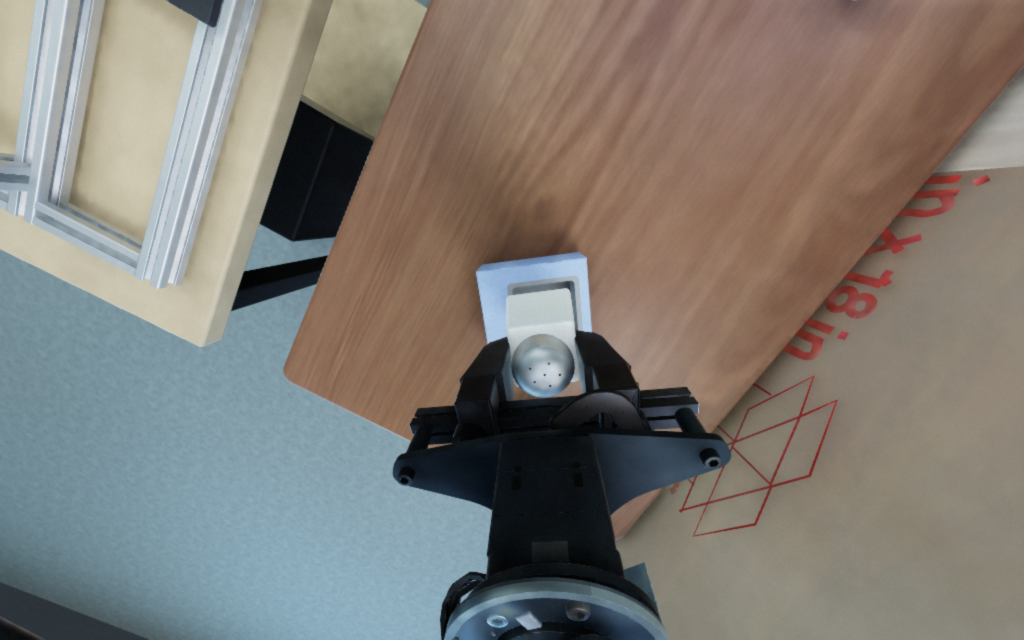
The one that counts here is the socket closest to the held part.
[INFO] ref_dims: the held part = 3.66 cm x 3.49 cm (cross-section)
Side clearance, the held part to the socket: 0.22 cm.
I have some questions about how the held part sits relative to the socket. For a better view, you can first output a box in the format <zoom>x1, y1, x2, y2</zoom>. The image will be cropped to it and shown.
<zoom>450, 250, 620, 420</zoom>
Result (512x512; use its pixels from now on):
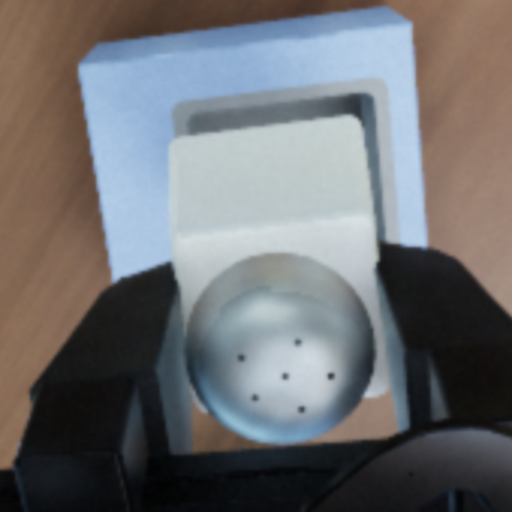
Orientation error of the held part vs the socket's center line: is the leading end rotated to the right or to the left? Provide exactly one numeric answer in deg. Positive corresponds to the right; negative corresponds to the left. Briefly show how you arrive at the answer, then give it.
Leading end at x=273, y=212
50 mm back along its center line: x=282, y=306
If it were straight, that would be at x=288, y=309
The difference has a component of 5.8 px to the left
At about 6.77 px/mm, that's 5.8 / 6.77 = 0.9 mm
Its tail end leans asin(0.9 / 50) = 1° that way, so its leading end points to the right
Answer: 1
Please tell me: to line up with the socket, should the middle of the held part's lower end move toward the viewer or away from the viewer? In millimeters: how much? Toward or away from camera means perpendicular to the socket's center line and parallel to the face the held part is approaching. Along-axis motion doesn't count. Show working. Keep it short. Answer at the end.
Leading end at x=273, y=212, socket at x=288, y=188
Gap along the axis ≈ 30.0 mm
Pushed straight in, it lands at x=268, y=173
Its miss has a component of 19.1 px toward the viewer
Scale that way ≈ 4.32 px/mm
Offset = 19.1 / 4.32 = 4.4 mm
Answer: Away, 4.4 mm
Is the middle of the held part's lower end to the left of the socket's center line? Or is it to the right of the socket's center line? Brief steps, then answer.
Leading end at x=273, y=212, socket at x=288, y=188
Gap along the axis ≈ 30.0 mm
Pushed straight in, it lands at x=268, y=173
Its miss has a component of 17.5 px to the left
Scale that way ≈ 4.5 px/mm
Offset = 17.5 / 4.5 = 3.9 mm
Answer: Left
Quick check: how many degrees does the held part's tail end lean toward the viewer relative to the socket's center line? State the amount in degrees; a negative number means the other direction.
1
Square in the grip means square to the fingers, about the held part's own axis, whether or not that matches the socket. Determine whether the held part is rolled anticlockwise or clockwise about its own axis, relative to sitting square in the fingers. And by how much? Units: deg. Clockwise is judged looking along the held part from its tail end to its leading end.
Anticlockwise, 1 degree
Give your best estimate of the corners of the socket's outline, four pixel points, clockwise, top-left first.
x=186, y=114, x=373, y=90, x=387, y=261, x=208, y=281
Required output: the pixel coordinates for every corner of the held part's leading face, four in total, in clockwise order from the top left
x=168, y=137, x=359, y=112, x=376, y=284, x=193, y=305
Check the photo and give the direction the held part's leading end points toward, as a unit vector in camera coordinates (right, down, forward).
[0.06, -0.28, 0.96]
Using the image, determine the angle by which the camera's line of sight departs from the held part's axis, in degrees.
16 degrees
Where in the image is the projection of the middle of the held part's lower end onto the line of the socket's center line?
x=297, y=229
